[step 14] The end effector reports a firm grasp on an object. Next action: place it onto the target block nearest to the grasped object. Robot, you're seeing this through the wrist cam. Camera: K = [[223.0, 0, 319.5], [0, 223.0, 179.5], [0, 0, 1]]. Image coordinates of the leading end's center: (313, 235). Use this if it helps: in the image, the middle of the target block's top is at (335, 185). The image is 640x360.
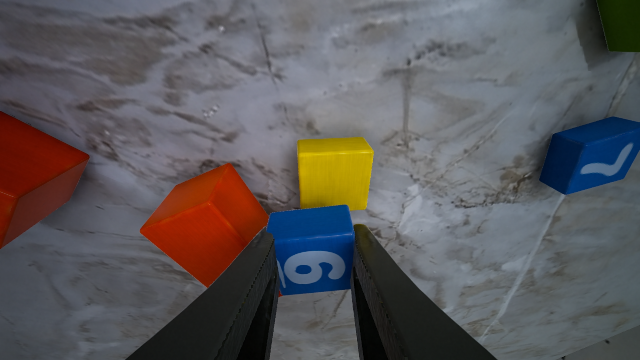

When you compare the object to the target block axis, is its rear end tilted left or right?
left
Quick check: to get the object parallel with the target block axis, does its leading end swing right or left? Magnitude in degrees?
left, 4.5 degrees
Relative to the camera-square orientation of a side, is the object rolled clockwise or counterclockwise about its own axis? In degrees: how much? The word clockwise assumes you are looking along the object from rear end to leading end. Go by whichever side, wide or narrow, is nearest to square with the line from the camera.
counterclockwise, 7.5 degrees
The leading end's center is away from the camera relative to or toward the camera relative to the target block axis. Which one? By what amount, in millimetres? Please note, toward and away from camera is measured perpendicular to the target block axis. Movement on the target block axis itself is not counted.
away, 12.6 mm
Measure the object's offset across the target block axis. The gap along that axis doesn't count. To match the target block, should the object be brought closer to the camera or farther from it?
Closer
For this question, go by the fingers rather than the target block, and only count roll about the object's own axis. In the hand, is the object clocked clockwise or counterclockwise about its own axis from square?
counterclockwise
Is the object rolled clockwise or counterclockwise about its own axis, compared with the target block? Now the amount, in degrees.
counterclockwise, 6.6 degrees
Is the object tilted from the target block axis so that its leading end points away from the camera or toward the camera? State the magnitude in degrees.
away, 0.9 degrees
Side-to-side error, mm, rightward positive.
-12.1 mm
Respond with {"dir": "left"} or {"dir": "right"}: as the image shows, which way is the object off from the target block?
{"dir": "left"}
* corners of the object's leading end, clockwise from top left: (269, 211), (348, 202), (352, 256), (285, 262)
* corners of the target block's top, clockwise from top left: (297, 154), (375, 150), (367, 210), (301, 215)
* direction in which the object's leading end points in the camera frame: [-0.03, -0.52, 0.85]
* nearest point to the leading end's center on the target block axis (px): (341, 203)
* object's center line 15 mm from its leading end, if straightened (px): (317, 268)
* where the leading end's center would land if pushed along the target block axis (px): (311, 214)
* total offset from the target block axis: 17.5 mm
